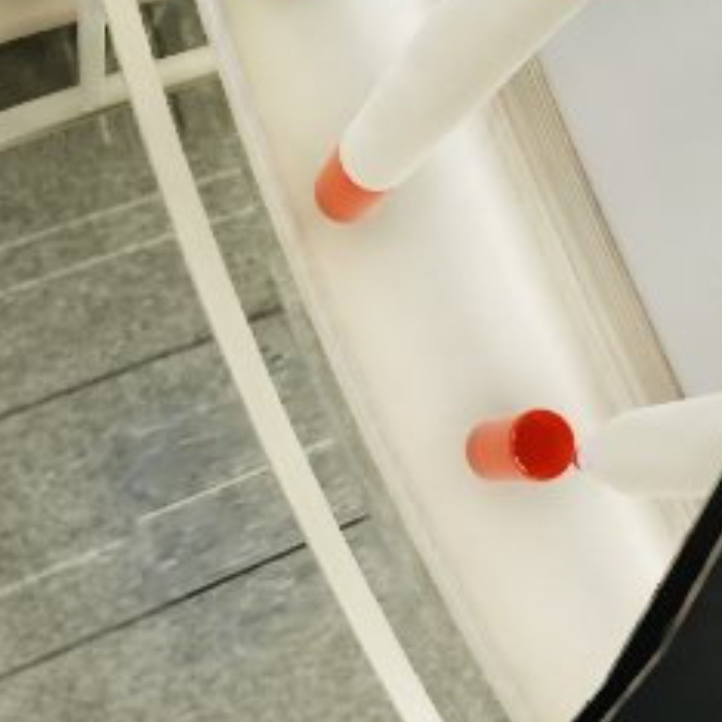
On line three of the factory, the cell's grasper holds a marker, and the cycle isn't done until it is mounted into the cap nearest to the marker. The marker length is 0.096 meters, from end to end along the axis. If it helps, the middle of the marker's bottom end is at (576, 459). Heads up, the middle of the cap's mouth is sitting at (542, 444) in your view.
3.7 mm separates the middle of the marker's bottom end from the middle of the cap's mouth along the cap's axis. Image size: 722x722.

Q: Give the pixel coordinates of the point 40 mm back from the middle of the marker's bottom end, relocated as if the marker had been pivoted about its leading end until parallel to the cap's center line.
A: (713, 446)
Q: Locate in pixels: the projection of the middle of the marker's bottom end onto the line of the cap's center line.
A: (552, 443)
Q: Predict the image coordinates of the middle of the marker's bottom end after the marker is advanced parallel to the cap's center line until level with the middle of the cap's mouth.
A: (567, 459)
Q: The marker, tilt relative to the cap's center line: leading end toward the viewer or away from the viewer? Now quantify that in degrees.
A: away, 1°
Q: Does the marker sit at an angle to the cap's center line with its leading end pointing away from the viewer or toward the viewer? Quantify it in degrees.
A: away, 1°
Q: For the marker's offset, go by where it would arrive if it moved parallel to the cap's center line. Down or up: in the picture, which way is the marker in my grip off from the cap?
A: down
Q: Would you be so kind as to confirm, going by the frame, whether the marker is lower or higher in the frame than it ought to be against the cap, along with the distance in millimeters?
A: Lower, 2.5 mm
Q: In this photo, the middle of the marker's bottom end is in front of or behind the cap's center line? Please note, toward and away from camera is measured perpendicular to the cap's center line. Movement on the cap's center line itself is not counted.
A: behind
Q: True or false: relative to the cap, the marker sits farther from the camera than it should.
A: True
